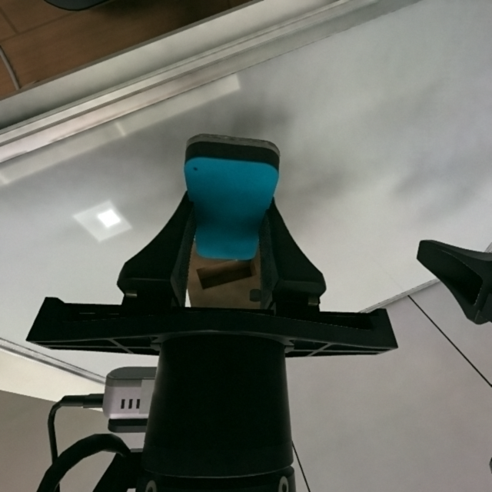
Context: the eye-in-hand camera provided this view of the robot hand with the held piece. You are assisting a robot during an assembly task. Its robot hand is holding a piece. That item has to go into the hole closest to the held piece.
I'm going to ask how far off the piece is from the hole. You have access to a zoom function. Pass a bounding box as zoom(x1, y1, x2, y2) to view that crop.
zoom(140, 110, 350, 320)
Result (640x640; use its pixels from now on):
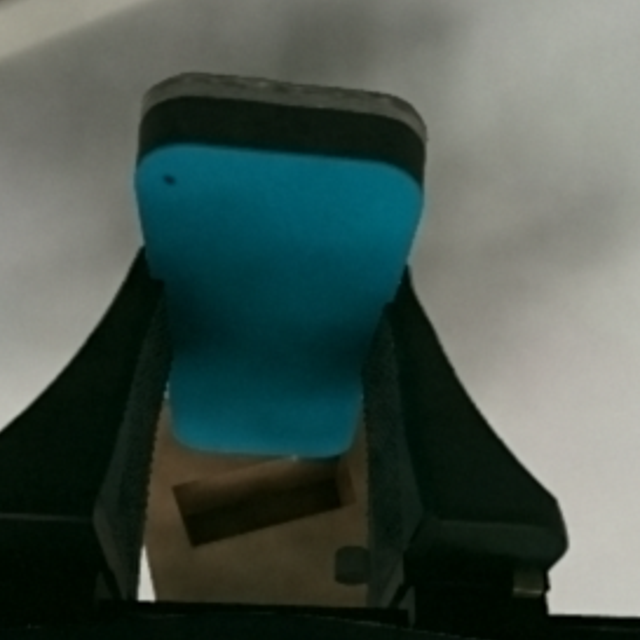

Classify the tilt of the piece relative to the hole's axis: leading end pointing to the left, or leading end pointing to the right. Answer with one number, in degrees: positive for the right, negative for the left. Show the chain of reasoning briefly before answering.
Leading end at [263, 428]
50 mm back along its center line: [271, 329]
If it were straight, that would be at [264, 333]
The difference has a component of 6.3 px to the right
At about 4.32 px/mm, that's 6.3 / 4.32 = 1.5 mm
Its tail end leans asin(1.5 / 50) = 2° that way, so its leading end points to the left
Answer: -2

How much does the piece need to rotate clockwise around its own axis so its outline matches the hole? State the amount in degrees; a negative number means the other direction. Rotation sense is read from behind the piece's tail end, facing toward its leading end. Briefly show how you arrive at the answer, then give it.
Across its leading end, its midline runs from [200, 424] to [326, 433]
Matched to the hole, that would run from [201, 442] to [323, 415]
So it's rolled about 18° clockwise
Answer: -18

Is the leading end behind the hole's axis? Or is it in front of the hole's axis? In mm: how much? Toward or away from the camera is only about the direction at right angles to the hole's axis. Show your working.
Leading end at [263, 428], hole at [267, 494]
Gap along the axis ≈ 20.9 mm
Pushed straight in, it lands at [263, 458]
Its miss has a component of 36.2 px away from the viewer
Scale that way ≈ 2.97 px/mm
Offset = 36.2 / 2.97 = 12.2 mm
Answer: behind, 12.2 mm

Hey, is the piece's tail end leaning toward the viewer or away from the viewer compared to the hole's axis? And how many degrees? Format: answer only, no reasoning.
away, 2 deg
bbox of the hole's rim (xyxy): [171, 444, 355, 543]
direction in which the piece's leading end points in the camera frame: [-0.10, 0.48, 0.87]
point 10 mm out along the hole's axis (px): [267, 482]
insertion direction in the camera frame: [-0.08, 0.46, 0.89]
